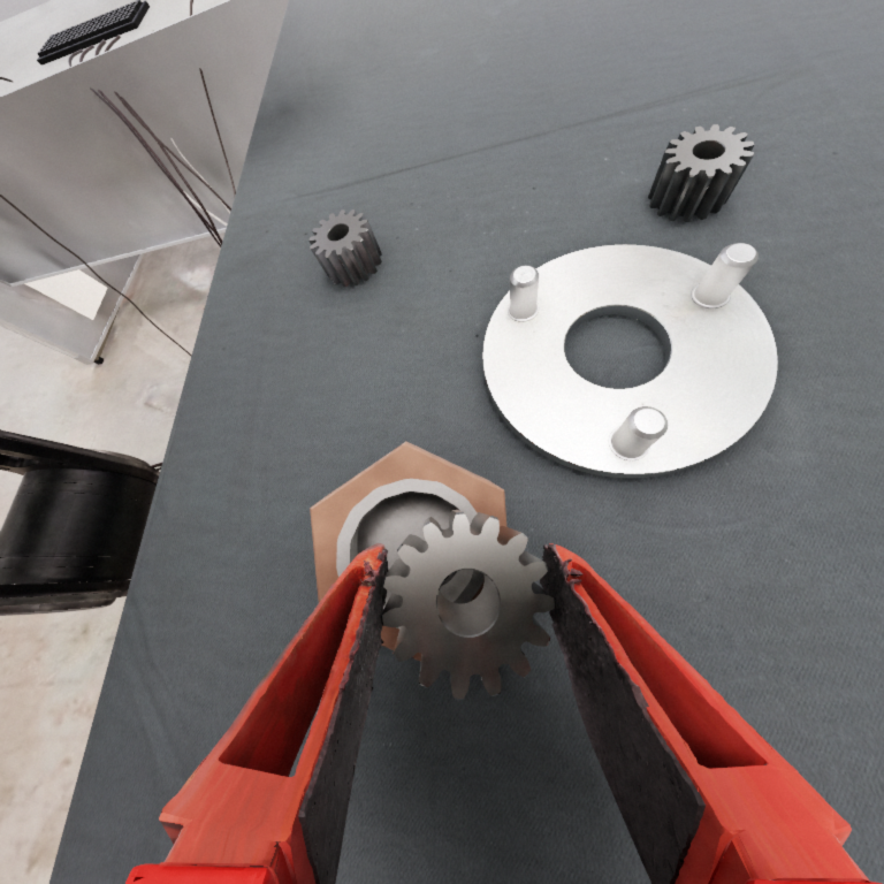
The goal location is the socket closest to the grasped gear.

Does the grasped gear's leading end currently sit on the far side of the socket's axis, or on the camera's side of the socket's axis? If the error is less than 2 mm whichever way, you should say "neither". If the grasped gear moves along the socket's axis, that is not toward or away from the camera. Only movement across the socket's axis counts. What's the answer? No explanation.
far side

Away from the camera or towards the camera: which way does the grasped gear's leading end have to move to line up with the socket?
towards

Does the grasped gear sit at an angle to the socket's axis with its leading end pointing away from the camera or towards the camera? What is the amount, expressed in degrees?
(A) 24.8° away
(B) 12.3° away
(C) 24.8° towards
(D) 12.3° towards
B

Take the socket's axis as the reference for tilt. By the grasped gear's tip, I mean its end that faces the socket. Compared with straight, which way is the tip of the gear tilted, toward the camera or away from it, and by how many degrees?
Away from the camera, 12.3°
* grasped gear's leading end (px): [460, 578]
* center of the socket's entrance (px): [414, 554]
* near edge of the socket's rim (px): [402, 492]
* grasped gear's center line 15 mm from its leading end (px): [464, 590]
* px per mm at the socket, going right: 3.0
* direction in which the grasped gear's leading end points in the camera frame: [-0.02, 0.18, 0.98]
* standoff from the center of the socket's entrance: 8.9 mm
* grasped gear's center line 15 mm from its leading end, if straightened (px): [468, 602]
